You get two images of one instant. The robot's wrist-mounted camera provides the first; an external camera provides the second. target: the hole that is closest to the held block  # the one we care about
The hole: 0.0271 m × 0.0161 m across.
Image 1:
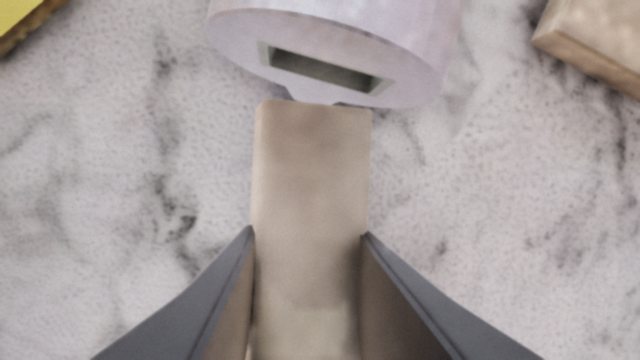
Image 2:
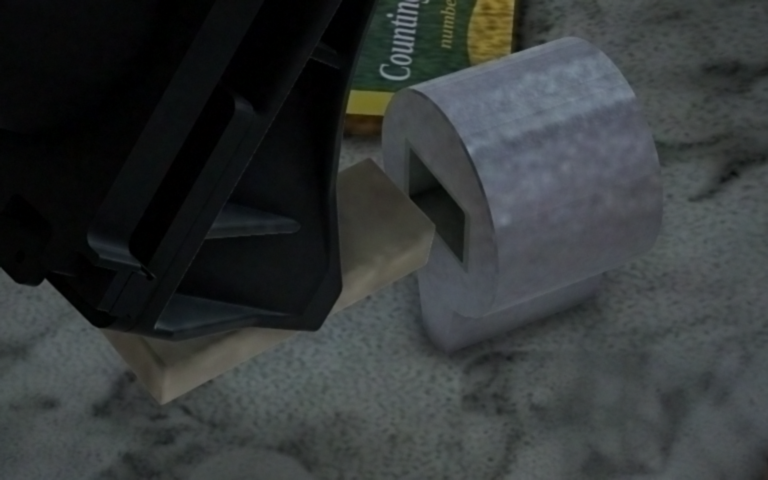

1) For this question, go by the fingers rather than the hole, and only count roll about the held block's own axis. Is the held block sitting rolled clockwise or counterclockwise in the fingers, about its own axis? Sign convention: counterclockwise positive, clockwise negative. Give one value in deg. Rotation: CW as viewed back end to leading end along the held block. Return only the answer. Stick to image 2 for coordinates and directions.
-12

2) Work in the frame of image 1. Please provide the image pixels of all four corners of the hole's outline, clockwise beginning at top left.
(267, 45), (385, 79), (368, 93), (269, 65)

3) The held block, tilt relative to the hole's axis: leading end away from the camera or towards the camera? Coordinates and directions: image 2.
away

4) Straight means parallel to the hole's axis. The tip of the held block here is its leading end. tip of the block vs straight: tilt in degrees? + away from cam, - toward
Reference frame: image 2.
+9°

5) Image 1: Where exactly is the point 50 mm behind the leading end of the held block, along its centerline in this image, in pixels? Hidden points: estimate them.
(302, 319)

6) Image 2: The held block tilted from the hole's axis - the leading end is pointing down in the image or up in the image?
up

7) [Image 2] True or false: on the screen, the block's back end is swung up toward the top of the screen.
False

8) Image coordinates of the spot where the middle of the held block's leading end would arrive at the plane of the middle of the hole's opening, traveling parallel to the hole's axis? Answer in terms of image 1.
(322, 69)

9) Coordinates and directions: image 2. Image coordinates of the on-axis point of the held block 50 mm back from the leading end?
(225, 298)

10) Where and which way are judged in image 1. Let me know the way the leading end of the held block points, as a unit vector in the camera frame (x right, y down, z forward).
[0.05, -1.00, 0.01]

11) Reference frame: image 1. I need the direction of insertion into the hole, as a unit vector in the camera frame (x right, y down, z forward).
[0.25, -0.97, 0.00]

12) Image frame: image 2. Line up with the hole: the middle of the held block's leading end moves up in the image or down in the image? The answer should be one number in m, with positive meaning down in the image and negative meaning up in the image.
+0.0017

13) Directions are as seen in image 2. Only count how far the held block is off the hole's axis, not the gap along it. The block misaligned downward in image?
No

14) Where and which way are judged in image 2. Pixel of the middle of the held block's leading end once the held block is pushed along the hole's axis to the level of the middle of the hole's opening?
(435, 197)

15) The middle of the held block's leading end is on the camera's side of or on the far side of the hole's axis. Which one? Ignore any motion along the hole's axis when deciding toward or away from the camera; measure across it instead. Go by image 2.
camera's side

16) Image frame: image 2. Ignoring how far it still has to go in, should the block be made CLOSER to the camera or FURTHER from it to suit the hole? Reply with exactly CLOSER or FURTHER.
FURTHER

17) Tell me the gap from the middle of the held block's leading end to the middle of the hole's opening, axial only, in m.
0.0097 m

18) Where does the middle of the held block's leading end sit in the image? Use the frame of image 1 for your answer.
(312, 108)

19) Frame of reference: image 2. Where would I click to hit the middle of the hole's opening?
(436, 205)

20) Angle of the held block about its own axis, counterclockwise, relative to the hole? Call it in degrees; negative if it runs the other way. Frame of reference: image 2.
-11

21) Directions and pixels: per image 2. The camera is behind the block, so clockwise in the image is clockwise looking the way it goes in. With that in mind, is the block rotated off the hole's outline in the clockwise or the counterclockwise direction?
It's rotated off in the clockwise direction.

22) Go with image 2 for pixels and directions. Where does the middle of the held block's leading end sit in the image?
(399, 209)

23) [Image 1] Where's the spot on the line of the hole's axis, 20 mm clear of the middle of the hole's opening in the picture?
(302, 151)

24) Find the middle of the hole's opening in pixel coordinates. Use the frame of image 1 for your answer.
(323, 72)

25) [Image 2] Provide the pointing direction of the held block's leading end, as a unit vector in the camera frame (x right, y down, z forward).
[0.78, -0.40, 0.48]

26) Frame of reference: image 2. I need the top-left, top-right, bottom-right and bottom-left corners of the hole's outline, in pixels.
(409, 146), (465, 213), (462, 264), (408, 197)

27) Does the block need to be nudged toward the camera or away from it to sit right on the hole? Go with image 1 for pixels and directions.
Away from it
